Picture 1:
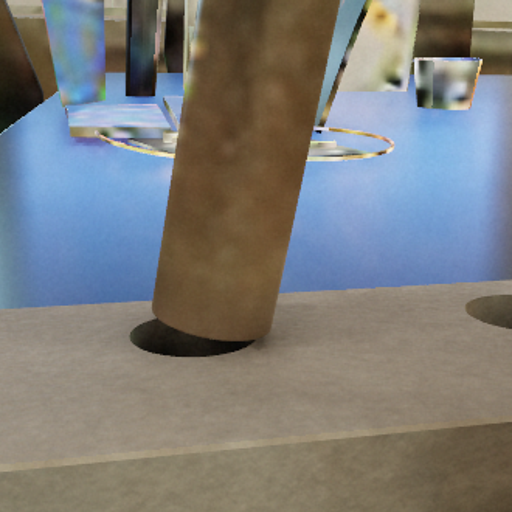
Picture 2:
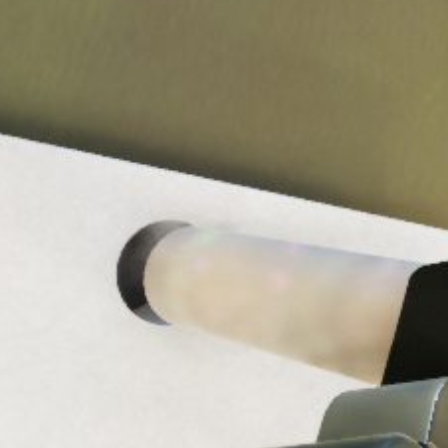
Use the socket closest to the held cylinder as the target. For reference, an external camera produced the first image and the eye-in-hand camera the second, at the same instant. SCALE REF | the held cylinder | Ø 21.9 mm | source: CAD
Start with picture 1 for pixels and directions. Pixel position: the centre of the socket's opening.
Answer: (194, 334)

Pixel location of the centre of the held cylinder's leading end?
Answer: (211, 317)

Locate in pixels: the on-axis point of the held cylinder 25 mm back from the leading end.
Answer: (236, 181)

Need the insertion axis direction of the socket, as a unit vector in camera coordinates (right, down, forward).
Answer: [-0.02, 0.93, 0.38]

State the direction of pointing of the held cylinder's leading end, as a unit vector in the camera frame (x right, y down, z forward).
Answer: [-0.20, 0.90, 0.39]

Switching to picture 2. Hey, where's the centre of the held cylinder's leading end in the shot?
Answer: (190, 276)

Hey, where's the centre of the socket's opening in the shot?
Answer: (170, 272)

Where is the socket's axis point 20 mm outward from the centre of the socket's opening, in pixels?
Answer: (208, 276)

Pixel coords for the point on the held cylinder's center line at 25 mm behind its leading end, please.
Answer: (258, 291)

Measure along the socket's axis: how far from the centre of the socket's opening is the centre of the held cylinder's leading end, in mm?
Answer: 3.0 mm

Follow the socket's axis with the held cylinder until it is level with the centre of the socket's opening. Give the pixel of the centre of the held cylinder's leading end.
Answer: (184, 275)

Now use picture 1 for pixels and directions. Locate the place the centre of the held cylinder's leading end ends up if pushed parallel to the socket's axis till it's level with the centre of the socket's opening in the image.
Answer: (211, 333)

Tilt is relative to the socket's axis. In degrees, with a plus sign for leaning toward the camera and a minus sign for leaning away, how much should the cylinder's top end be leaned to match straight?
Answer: -2°

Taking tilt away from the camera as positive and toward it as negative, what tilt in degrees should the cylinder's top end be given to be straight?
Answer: +2°

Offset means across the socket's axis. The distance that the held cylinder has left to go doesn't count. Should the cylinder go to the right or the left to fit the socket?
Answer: It should go to the left.

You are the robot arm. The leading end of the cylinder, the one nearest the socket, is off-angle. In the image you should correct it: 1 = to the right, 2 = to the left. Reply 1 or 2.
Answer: 1

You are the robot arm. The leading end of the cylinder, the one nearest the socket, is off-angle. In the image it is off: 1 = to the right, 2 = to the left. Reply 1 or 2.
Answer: 2
